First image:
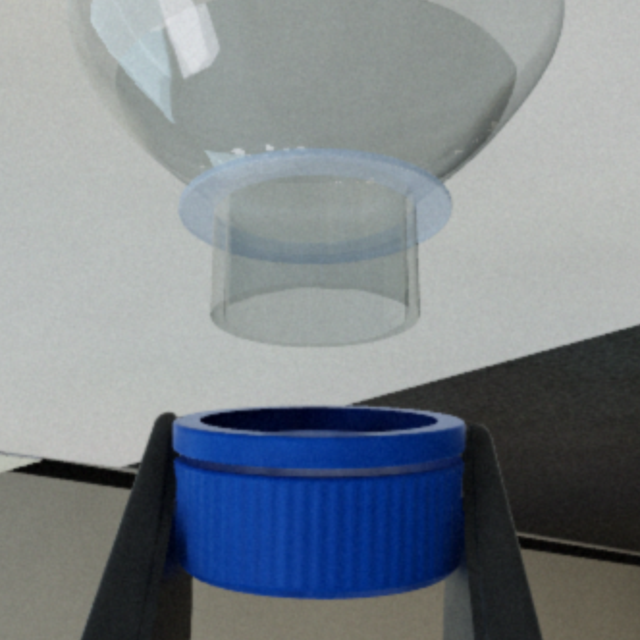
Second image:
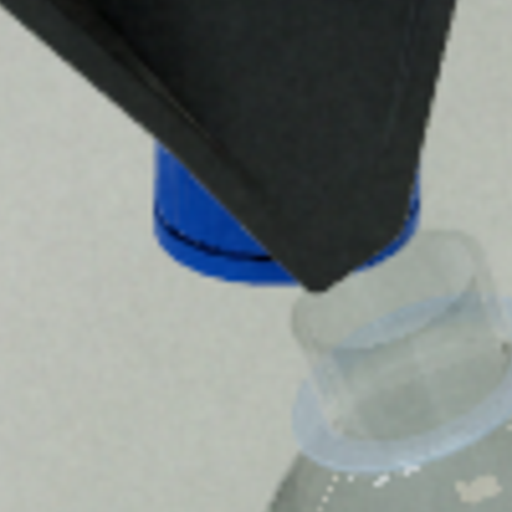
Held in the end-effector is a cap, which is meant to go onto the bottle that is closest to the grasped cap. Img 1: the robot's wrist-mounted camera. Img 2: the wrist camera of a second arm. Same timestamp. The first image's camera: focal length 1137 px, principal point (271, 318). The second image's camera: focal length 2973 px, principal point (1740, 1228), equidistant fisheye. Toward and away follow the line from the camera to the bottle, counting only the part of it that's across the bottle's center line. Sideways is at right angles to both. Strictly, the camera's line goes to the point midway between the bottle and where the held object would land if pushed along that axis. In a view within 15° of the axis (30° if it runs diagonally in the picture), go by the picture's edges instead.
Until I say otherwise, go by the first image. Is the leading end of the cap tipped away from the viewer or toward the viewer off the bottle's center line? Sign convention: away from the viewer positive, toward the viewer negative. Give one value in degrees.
-19
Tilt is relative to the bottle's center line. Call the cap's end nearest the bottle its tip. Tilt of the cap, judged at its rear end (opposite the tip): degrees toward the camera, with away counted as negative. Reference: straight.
-19°
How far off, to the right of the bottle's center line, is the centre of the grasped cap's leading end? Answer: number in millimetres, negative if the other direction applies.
0.3
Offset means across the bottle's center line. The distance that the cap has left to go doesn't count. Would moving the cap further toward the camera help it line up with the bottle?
No
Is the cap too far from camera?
No
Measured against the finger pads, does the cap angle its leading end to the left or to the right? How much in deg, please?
2° left
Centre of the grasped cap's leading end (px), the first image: (318, 419)
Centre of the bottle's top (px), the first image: (315, 317)
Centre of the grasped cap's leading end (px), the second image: (286, 219)
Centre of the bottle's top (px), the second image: (387, 290)
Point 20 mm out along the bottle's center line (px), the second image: (335, 147)
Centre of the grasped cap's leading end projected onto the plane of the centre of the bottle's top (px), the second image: (323, 315)
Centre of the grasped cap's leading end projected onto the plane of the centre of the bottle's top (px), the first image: (317, 295)
